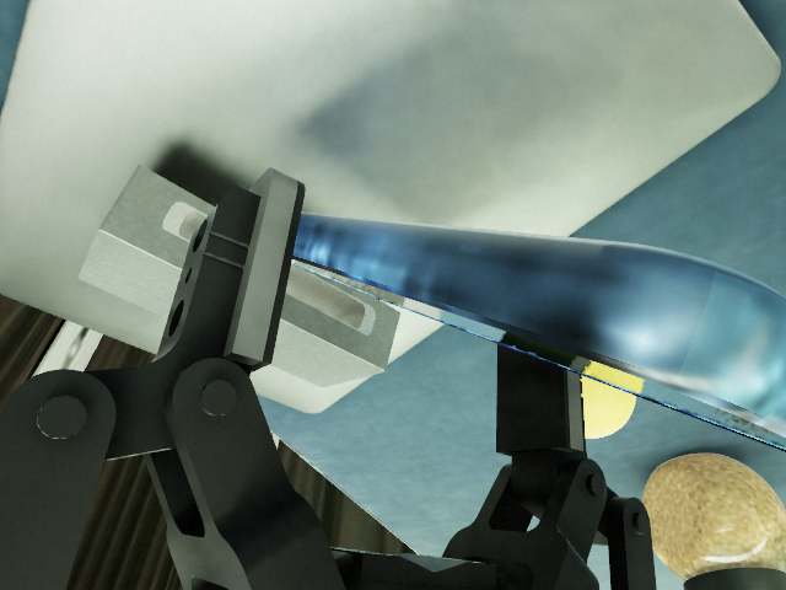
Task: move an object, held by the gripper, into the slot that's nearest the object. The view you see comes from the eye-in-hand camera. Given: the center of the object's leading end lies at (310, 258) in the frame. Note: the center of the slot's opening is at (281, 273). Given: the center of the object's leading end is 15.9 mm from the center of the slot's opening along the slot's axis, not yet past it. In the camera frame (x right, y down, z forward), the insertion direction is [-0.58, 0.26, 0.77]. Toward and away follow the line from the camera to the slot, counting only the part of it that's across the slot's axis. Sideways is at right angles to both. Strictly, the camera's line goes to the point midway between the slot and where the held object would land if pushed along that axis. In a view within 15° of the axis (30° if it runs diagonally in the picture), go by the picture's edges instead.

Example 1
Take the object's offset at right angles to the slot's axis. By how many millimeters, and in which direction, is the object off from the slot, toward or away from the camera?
4 mm away from the camera
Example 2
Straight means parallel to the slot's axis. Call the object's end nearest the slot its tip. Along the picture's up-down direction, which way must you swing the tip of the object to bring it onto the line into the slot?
Downward
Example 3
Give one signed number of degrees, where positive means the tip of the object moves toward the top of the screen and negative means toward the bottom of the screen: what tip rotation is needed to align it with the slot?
-16.3
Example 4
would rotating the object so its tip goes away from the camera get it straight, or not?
no
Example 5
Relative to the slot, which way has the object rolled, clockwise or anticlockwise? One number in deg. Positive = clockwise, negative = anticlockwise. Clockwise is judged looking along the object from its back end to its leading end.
-8.3
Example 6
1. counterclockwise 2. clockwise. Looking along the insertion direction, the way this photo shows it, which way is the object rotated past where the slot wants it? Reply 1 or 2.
1
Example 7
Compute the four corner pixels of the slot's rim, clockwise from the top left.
(190, 207), (366, 305), (359, 329), (176, 233)
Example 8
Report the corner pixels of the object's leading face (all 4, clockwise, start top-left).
(227, 209), (387, 278), (379, 299), (217, 234)
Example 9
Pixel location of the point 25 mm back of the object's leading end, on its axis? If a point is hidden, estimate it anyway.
(337, 266)
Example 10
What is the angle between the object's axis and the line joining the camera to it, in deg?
21.1
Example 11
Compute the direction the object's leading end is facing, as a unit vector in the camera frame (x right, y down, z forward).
[-0.49, -0.17, 0.86]
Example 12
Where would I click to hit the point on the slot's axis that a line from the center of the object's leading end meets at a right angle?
(299, 260)
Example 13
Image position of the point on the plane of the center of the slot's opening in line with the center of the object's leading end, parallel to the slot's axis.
(291, 271)
